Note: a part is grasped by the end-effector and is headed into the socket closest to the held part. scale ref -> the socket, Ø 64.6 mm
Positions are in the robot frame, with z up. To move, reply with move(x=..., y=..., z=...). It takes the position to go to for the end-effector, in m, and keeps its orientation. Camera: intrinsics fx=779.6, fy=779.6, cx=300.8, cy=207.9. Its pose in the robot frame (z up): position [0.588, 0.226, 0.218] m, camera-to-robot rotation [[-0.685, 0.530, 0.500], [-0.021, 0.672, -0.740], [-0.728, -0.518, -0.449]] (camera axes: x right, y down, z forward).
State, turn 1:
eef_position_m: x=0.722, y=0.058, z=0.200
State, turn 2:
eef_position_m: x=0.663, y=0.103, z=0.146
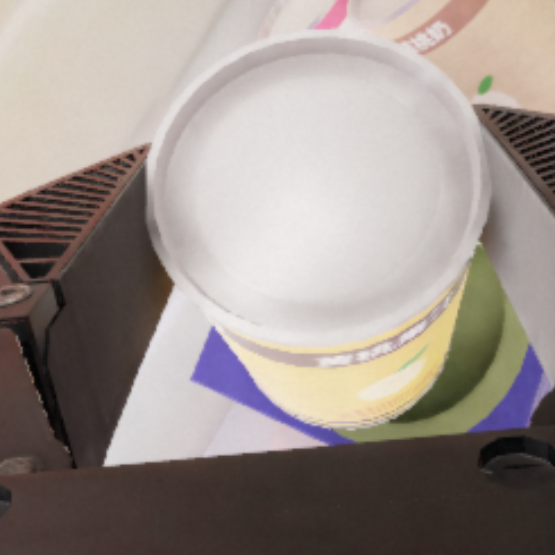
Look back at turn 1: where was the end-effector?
x=0.722, y=0.058, z=0.200

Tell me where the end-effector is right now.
x=0.663, y=0.103, z=0.146
